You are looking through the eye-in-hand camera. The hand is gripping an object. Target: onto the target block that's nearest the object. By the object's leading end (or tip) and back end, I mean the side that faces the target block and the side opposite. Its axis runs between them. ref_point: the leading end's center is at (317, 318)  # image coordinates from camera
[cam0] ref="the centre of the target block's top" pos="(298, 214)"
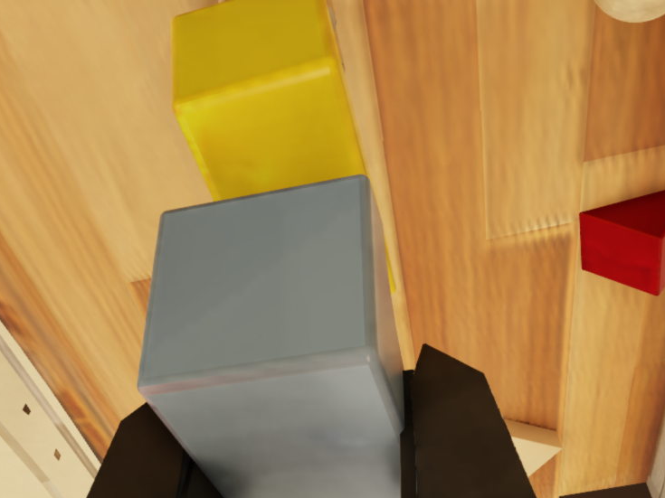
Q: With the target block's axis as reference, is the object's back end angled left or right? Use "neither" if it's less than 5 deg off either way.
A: left
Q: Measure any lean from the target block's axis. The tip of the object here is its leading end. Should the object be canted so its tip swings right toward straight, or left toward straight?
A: Left
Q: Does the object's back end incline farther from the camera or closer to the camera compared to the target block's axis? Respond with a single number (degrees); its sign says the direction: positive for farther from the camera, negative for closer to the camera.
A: 3
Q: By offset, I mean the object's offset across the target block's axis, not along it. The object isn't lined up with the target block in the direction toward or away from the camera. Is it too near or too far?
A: Too near
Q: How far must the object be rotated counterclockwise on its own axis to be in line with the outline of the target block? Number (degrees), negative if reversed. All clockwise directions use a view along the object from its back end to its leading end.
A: -1
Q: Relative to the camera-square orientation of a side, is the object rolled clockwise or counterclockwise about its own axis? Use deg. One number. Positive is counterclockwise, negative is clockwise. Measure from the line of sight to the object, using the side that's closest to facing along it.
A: 15
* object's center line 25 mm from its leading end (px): (316, 458)
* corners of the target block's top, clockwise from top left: (168, 107), (338, 60), (399, 297), (269, 329)
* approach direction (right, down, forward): [-0.11, -0.77, 0.62]
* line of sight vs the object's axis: 53 deg
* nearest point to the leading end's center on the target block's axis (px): (317, 349)
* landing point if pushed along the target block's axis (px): (297, 183)
